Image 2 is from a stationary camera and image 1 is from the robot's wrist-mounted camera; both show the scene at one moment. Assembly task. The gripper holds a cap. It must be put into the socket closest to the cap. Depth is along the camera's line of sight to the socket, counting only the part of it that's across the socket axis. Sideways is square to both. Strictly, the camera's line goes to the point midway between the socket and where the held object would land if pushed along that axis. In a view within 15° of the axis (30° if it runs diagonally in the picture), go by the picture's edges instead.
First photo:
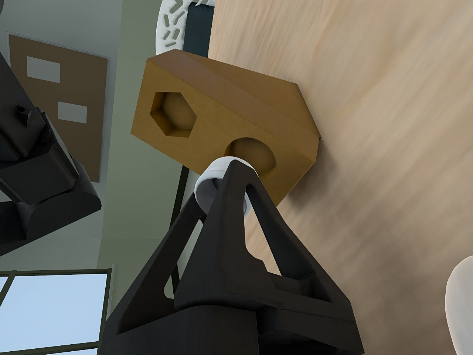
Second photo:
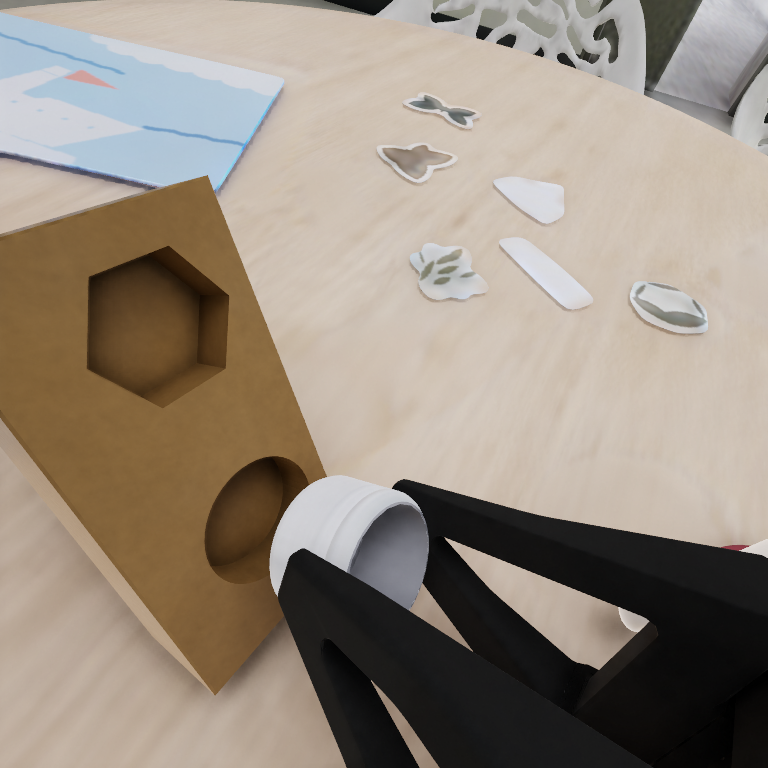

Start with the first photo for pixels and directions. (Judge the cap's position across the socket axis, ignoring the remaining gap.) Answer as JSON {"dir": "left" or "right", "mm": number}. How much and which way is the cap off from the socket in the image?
{"dir": "left", "mm": 3}
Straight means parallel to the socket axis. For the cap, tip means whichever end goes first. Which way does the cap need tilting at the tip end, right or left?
Left
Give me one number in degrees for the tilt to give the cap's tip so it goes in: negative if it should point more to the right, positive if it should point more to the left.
+3°
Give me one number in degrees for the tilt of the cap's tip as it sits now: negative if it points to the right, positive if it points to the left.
-3°
